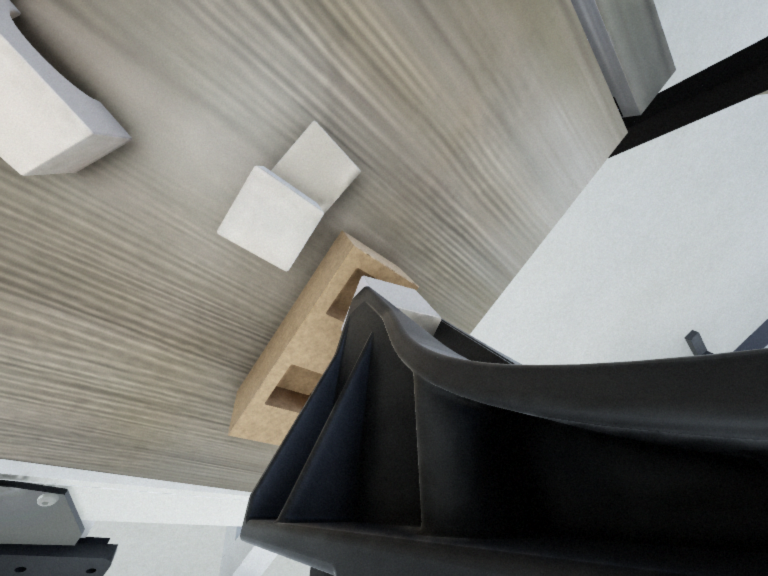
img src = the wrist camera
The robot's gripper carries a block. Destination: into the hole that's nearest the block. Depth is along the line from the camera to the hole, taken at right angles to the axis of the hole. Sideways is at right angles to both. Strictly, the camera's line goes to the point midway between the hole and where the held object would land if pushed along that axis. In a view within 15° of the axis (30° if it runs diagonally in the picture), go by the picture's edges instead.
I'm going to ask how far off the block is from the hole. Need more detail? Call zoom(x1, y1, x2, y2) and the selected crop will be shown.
zoom(300, 230, 440, 370)
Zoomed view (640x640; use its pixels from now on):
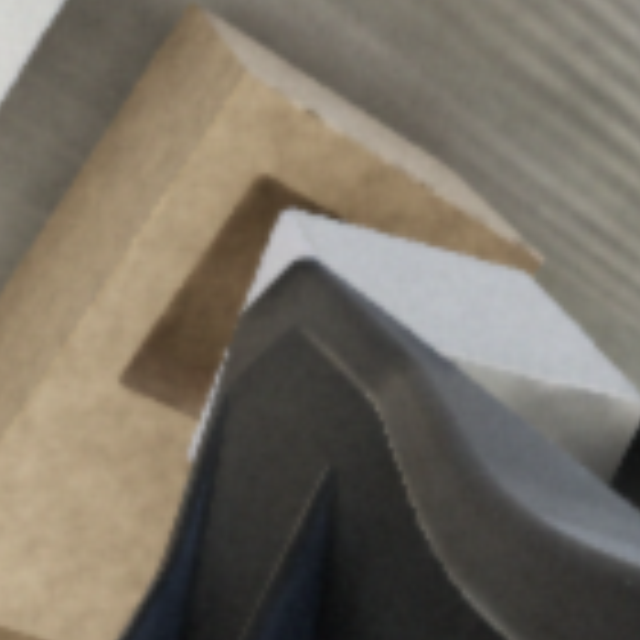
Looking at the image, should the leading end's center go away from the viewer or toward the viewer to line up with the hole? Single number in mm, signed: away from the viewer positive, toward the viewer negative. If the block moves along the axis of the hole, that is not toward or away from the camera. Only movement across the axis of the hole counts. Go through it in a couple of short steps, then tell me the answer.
Leading end at (360, 363), hole at (291, 332)
Gap along the axis ≈ 17.9 mm
Pushed straight in, it lands at (317, 294)
Its miss has a component of 20.4 px toward the viewer
Scale that way ≈ 7.34 px/mm
Offset = 20.4 / 7.34 = 2.8 mm
Answer: 2.8
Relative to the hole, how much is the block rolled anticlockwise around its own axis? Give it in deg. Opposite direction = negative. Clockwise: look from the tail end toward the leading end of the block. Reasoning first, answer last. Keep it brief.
Across its leading end, its midline runs from (311, 480) to (412, 239)
Matched to the hole, that would run from (282, 471) to (441, 251)
So it's rolled about 14° anticlockwise
Answer: 14
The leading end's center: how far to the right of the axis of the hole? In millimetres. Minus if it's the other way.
4.9
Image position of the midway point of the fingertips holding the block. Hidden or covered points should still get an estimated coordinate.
(410, 337)
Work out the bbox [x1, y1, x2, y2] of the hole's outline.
[115, 168, 458, 477]
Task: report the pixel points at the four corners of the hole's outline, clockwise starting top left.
(260, 168), (458, 285), (319, 477), (115, 382)
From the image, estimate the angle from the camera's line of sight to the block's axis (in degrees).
32°
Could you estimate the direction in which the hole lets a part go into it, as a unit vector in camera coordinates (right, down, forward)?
[-0.30, -0.39, 0.87]
